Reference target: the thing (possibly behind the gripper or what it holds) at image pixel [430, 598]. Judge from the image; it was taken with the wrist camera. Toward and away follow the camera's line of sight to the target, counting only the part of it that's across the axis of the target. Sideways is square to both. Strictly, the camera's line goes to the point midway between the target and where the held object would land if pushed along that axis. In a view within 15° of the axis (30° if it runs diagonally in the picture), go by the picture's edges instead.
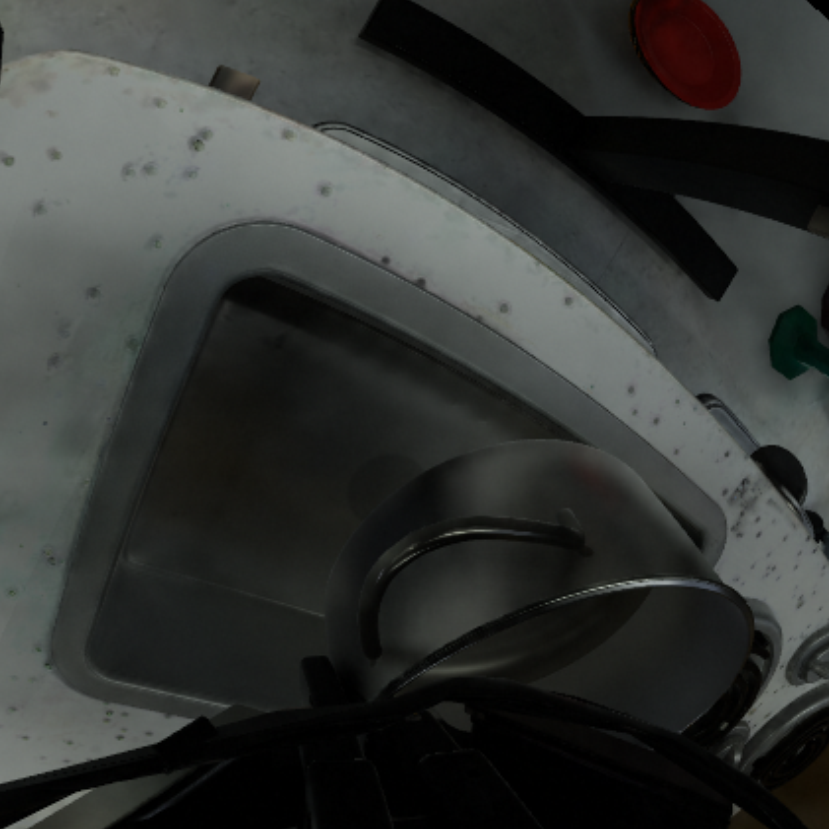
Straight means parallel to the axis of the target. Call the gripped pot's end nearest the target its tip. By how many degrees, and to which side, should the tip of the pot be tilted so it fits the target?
6° to the left
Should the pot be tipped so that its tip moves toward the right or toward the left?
Its tip should move toward the left.
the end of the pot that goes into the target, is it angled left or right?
right
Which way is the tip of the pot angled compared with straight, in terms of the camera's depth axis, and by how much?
Toward the camera, 9°
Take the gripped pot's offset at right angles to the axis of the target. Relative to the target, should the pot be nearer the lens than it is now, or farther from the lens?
Farther
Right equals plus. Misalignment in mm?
24.4 mm
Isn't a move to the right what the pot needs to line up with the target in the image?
No
